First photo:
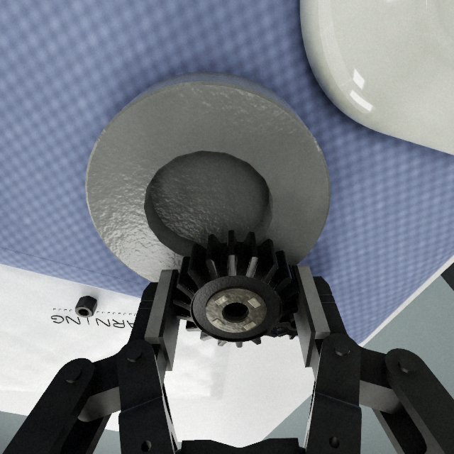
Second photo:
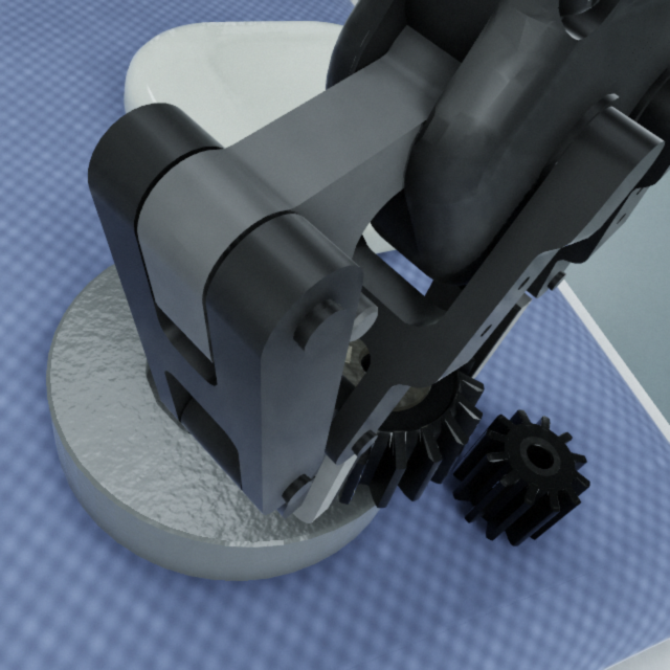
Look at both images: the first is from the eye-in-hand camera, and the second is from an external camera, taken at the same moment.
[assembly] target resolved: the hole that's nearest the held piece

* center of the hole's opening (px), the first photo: (209,212)
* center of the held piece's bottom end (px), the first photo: (235,276)
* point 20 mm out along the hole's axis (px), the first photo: (206,241)
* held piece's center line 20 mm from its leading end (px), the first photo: (236,308)
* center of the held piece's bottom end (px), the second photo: (362,416)
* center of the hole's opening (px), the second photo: (248,362)
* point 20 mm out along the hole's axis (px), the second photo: (259,316)
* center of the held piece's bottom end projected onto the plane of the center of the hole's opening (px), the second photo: (357,426)
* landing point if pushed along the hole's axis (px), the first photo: (234,269)

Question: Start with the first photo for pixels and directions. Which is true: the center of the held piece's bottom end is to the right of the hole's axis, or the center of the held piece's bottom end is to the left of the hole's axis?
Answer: right

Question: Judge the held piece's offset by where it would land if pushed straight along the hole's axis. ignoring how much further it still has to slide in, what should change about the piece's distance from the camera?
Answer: make it closer

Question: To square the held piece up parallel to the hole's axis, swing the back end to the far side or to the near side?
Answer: far side

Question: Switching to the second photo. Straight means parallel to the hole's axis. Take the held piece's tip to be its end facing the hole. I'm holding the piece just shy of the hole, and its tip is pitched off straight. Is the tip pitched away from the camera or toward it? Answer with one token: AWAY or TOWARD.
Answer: TOWARD
